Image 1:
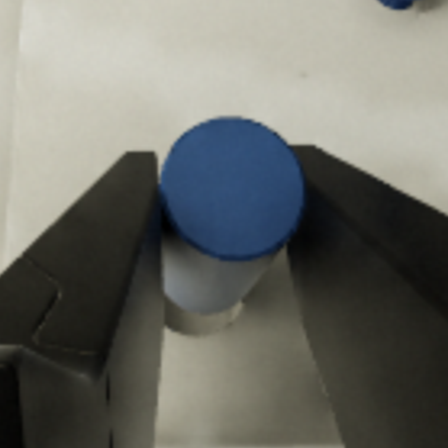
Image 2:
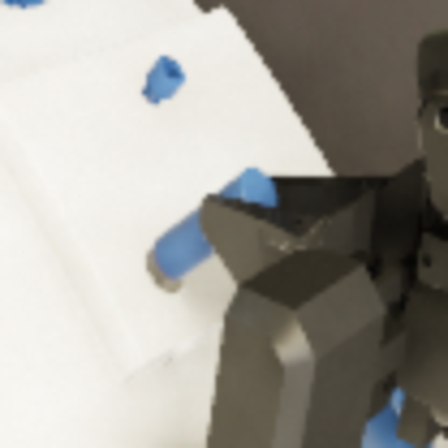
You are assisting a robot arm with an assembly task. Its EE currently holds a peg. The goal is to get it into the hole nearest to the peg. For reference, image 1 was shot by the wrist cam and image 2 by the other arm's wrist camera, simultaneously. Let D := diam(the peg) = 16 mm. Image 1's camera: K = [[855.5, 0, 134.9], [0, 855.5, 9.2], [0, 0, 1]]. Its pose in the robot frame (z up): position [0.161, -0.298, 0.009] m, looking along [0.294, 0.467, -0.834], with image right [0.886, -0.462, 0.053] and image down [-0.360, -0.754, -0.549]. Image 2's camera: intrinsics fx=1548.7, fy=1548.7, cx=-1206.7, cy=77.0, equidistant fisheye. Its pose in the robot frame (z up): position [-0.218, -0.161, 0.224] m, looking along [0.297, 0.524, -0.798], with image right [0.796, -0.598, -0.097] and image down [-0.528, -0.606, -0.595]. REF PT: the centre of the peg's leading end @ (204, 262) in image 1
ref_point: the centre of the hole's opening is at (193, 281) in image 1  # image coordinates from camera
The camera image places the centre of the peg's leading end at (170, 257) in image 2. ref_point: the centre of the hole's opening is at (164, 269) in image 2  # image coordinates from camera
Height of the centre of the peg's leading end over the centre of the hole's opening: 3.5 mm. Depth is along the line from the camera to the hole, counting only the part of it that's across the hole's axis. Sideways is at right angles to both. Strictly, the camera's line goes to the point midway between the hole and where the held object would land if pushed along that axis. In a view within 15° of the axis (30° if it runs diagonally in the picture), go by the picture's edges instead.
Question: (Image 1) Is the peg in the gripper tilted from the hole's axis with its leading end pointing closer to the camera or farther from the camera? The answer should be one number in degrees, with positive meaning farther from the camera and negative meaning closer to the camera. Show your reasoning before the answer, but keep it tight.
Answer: If it were straight, the peg would be seen about 18° from end-on
It's seen about 10° from end-on
Its top leans 18 - 10 = 8° closer to the camera, so its leading end points farther from the camera
=> 8
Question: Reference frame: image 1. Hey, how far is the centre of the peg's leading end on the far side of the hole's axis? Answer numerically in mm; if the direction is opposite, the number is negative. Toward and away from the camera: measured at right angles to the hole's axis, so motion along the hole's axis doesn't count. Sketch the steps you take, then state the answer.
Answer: Image 1: leading end at (204, 262), hole at (193, 281)
Image 2: leading end at (170, 257), hole at (164, 269)
Let g be the gap along the axis, d the offset away from image 1's camera, and s the offset to the right in image 1
s ≈ 0.5 mm
In image 1 it looks 3.4 mm out along the axis: 0.29 g + 0.96 d - 0.01 s = 3.4
In image 2 it looks 3.9 mm out along the axis: 0.77 g + 0.38 d + 0.52 s = 3.9
Solving: g = 3.5 mm, d = 2.5 mm
=> 2.5
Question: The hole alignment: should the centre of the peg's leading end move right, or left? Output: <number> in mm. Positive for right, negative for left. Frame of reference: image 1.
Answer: -0.5
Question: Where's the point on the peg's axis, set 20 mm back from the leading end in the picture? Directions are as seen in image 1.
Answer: (214, 237)
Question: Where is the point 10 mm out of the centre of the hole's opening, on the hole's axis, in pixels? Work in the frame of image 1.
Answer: (201, 263)
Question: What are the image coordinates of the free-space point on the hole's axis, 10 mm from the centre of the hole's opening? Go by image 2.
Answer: (181, 253)
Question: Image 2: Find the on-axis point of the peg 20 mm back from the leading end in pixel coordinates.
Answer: (205, 231)
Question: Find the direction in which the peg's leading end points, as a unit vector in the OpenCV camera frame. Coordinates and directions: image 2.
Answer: [0.14, 0.48, 0.87]
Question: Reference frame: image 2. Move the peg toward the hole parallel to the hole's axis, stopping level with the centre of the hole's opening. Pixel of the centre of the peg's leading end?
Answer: (164, 263)
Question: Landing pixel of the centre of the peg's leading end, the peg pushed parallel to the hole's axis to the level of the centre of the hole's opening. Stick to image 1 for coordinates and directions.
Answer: (202, 268)
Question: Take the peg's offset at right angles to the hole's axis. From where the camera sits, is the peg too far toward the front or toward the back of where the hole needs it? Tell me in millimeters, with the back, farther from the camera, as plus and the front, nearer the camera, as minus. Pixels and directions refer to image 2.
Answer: +1.9 mm
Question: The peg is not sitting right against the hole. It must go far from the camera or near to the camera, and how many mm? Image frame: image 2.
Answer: Near to the camera, by 1.9 mm.
